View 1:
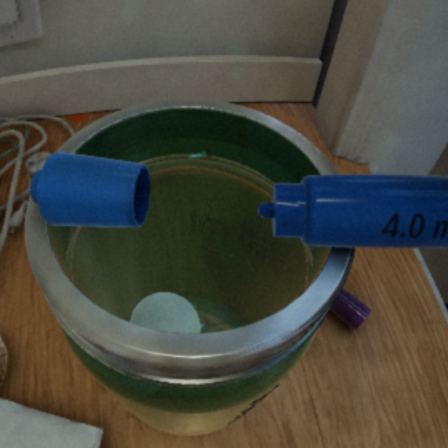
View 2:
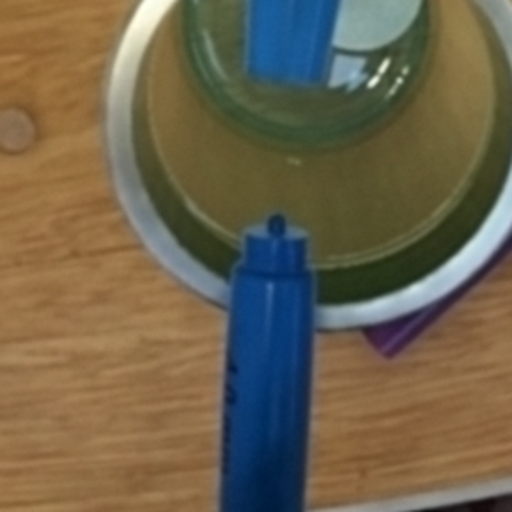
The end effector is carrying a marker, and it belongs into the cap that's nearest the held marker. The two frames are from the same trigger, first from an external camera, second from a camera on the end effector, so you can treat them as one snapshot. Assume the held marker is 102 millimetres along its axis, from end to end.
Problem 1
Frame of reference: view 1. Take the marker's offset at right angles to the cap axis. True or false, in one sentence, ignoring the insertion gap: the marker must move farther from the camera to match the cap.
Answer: False, it must not move farther from the camera.
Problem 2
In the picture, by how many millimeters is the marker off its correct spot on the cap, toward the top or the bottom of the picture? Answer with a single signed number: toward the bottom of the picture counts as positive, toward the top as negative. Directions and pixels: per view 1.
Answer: +0.7 mm
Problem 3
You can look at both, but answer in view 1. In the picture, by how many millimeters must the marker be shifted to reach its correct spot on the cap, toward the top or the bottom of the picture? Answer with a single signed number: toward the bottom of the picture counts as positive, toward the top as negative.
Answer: -0.7 mm
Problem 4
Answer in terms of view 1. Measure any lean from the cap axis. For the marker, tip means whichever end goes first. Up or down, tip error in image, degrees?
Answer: Down 5°
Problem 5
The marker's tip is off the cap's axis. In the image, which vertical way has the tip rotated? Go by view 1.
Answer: Down
